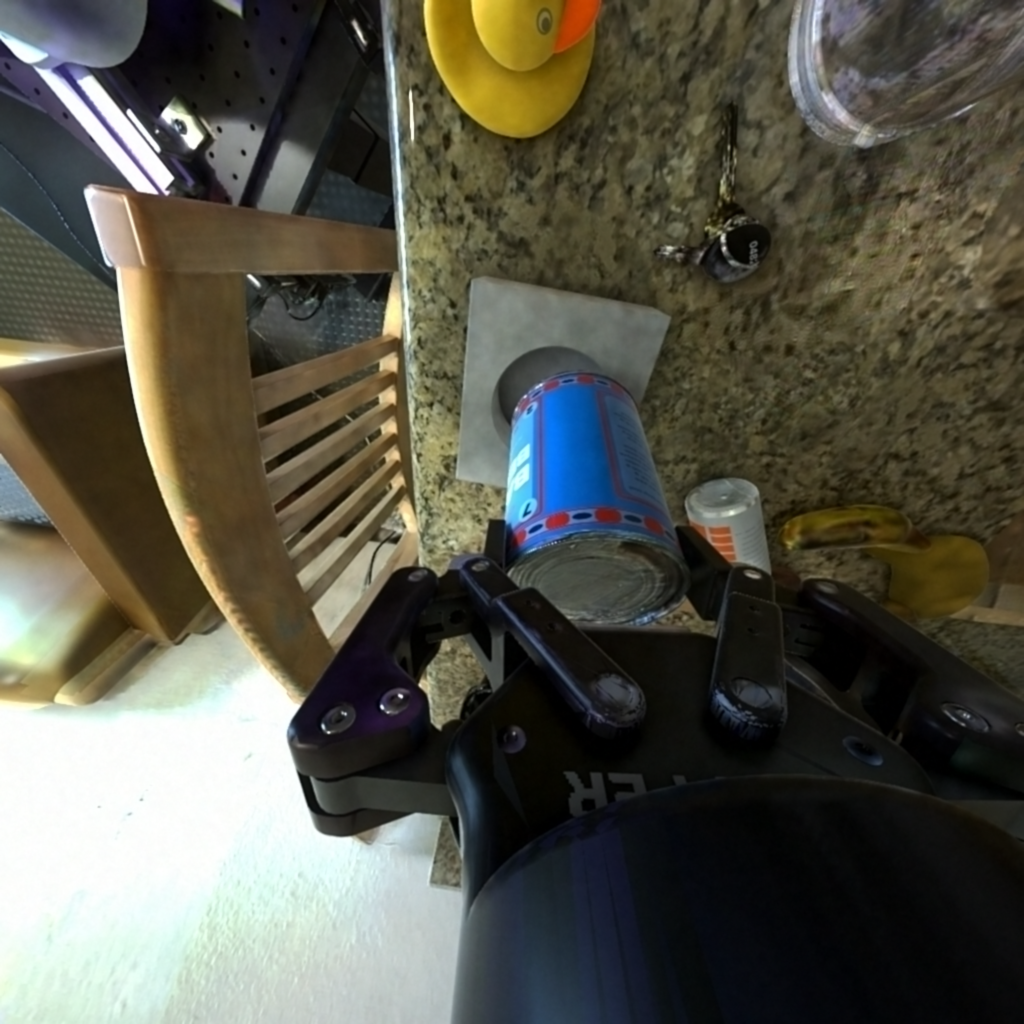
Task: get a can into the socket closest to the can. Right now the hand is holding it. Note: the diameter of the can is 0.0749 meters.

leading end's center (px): (573, 429)
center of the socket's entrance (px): (551, 411)
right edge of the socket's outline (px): (614, 406)
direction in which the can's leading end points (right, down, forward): [0.05, -0.74, 0.67]
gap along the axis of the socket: 15 mm
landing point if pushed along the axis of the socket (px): (572, 420)

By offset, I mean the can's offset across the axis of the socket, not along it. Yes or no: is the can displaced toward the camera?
No

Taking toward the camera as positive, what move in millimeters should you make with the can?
7 mm

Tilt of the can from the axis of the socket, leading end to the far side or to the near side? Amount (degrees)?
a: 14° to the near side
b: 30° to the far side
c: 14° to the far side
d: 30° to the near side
a

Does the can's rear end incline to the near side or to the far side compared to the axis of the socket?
far side

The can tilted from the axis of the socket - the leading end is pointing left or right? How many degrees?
1° left

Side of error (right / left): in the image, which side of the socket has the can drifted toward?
Right
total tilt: 14°
